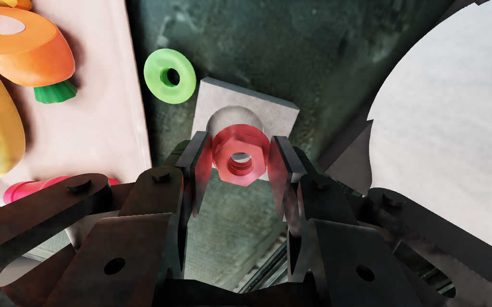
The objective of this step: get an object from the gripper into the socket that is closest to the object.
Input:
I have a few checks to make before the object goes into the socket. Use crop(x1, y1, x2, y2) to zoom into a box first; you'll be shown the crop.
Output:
crop(170, 80, 290, 200)
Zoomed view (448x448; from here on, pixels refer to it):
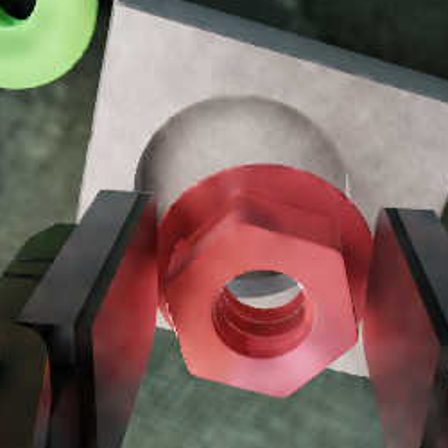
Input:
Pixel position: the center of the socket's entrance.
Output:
(241, 203)
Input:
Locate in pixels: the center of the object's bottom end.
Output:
(263, 272)
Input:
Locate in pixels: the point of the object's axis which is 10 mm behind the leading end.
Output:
(263, 304)
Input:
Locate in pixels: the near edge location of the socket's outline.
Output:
(251, 95)
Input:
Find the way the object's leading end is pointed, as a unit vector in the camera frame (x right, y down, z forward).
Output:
[-0.01, -0.43, 0.90]
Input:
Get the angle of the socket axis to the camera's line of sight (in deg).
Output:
21°
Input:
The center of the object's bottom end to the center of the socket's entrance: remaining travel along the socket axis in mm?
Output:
28 mm
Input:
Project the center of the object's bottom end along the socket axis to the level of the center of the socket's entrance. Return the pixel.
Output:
(267, 203)
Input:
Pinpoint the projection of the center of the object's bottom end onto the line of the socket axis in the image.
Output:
(231, 271)
